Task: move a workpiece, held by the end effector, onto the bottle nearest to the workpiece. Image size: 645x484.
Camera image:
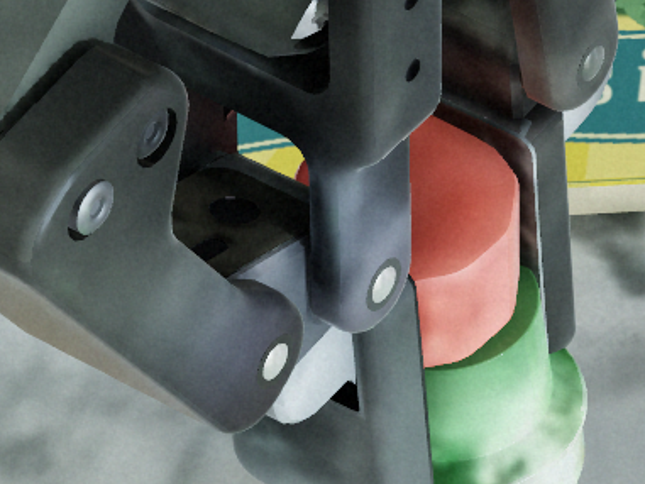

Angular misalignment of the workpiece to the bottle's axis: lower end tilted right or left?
Left
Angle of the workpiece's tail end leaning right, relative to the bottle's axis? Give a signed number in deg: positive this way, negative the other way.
4
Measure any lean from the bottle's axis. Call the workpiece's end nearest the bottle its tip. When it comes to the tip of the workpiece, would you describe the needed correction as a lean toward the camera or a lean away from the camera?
Toward
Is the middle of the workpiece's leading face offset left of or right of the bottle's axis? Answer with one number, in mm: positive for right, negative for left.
-3.6
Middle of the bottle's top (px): x=442, y=301
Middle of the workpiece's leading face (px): x=405, y=285
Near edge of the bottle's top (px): x=449, y=372
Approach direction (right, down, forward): [0.10, 0.67, 0.73]
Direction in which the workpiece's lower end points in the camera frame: [0.03, 0.62, 0.78]
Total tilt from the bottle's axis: 6°
